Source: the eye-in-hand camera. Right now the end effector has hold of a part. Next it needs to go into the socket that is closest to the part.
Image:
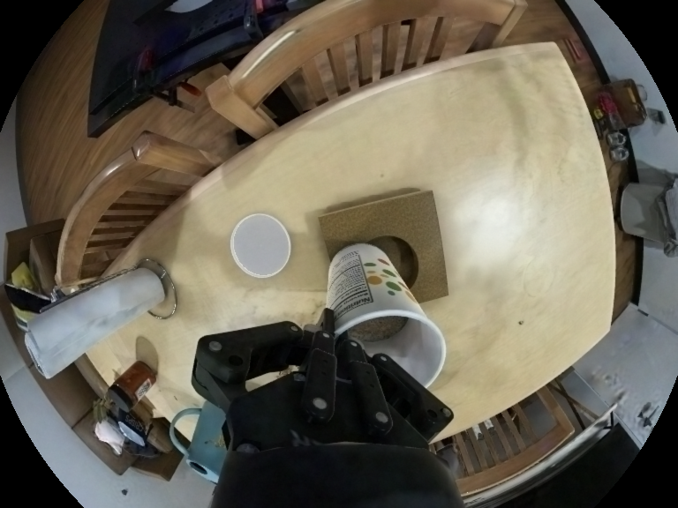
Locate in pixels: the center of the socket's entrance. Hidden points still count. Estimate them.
(386, 269)
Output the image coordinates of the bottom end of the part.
(360, 275)
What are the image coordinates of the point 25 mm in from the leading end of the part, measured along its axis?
(362, 282)
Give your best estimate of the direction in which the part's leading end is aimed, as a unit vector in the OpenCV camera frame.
[-0.01, -0.28, 0.96]
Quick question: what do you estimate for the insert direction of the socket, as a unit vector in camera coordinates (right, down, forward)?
[0.05, -0.25, 0.97]
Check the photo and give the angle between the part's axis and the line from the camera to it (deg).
22
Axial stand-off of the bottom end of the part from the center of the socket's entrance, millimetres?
Hard to tell at this size: roughly 0 to 32 mm. A closer look would settle it.
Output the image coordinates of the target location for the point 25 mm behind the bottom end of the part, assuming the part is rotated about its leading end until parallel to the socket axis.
(361, 282)
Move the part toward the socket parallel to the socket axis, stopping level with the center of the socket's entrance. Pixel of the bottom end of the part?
(360, 273)
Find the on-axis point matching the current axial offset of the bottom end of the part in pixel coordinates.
(387, 271)
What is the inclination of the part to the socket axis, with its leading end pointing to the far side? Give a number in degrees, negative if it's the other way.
-3
